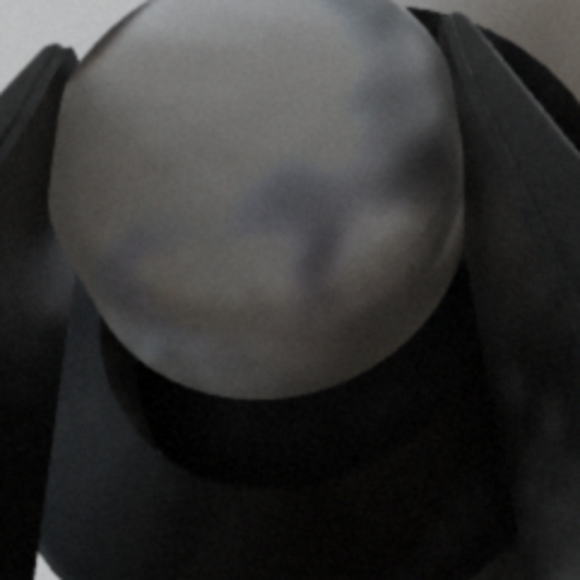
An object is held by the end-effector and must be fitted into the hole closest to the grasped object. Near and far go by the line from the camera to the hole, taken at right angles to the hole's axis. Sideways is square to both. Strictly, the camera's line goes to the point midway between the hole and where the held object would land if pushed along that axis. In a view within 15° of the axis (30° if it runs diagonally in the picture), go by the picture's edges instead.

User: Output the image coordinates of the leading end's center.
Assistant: (276, 204)

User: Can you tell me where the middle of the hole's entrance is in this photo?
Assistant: (299, 262)

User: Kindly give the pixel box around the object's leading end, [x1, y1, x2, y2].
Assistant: [82, 46, 470, 401]

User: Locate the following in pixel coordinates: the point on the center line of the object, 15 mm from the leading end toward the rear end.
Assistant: (258, 128)

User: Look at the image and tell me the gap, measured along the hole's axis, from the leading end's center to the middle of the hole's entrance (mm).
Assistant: 8.8 mm

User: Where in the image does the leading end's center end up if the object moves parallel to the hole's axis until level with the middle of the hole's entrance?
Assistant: (301, 245)

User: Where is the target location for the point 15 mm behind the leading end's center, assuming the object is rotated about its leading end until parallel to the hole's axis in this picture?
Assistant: (229, 125)

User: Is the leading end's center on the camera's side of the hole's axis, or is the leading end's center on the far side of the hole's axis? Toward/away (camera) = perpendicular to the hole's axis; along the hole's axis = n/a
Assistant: Far side

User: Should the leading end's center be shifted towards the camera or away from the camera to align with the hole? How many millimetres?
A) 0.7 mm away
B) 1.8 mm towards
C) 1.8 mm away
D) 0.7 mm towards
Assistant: B

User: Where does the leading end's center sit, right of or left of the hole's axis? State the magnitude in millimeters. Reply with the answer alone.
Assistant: Right, 1.1 mm

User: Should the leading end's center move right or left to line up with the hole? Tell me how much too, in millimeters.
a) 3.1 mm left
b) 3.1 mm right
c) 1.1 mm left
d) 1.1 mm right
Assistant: c

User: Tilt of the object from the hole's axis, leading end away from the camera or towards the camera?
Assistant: Away

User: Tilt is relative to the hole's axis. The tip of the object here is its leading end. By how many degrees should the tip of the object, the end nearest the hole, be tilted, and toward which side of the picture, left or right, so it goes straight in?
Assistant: 9° to the right
